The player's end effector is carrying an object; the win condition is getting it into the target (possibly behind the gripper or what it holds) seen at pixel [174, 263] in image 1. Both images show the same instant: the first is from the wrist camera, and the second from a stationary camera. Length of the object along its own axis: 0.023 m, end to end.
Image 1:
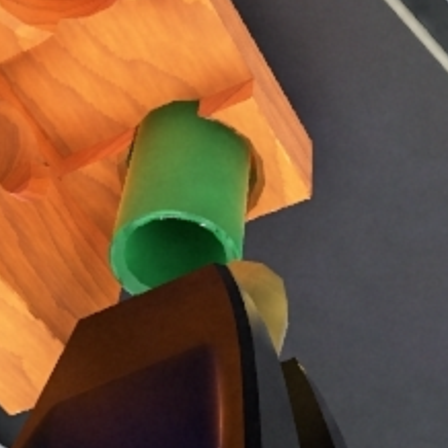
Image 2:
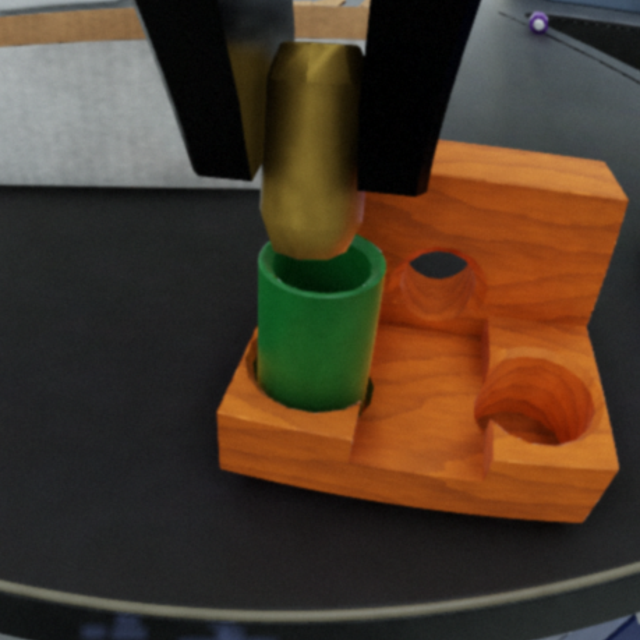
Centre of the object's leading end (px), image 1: (251, 281)
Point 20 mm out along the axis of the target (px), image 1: (155, 374)
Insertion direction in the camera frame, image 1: [0.05, -0.66, 0.75]
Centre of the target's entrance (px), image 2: (322, 258)
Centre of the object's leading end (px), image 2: (307, 248)
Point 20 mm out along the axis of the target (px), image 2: (330, 122)
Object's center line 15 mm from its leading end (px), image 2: (316, 117)
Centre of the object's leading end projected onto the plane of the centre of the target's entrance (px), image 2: (303, 310)
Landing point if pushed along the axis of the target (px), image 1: (255, 234)

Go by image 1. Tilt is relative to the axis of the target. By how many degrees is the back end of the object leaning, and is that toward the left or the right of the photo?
9.9°, toward the left.

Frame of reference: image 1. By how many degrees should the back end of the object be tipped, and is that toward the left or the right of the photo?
9.9°, toward the right.

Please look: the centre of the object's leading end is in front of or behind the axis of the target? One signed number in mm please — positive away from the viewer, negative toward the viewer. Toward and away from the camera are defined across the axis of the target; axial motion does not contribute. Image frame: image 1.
-7

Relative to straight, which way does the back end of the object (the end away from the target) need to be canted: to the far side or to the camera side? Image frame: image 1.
Camera side
